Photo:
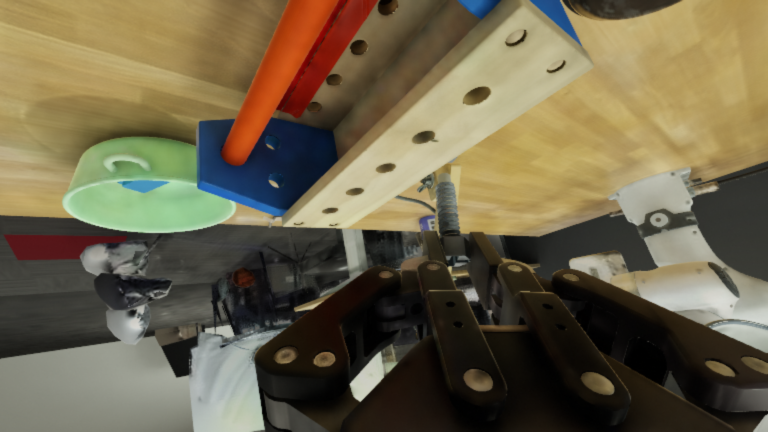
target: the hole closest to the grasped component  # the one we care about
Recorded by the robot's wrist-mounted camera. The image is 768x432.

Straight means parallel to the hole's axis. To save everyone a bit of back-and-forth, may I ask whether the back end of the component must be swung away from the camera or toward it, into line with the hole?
Away

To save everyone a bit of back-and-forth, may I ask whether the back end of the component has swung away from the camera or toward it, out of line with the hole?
Toward

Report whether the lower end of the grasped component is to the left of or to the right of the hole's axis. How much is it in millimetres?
5.6 mm right

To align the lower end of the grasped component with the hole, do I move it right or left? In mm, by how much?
5.6 mm left

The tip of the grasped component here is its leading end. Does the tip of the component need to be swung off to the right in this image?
No.

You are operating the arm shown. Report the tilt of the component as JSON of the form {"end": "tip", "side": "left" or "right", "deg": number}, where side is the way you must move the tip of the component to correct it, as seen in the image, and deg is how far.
{"end": "tip", "side": "left", "deg": 8}

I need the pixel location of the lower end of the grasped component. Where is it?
(443, 175)

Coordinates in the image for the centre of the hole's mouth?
(423, 137)

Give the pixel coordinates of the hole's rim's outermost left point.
(412, 141)

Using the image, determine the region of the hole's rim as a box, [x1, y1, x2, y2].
[412, 131, 435, 144]

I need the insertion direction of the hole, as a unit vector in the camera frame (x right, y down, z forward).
[-0.19, -0.93, 0.31]

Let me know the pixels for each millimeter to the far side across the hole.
0.8

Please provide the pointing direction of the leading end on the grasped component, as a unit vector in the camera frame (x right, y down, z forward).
[0.00, -0.89, 0.45]

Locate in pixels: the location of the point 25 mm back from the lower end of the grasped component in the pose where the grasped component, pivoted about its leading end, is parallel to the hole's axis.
(455, 216)

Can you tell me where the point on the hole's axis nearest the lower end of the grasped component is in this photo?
(434, 179)

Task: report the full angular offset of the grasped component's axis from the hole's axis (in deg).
14
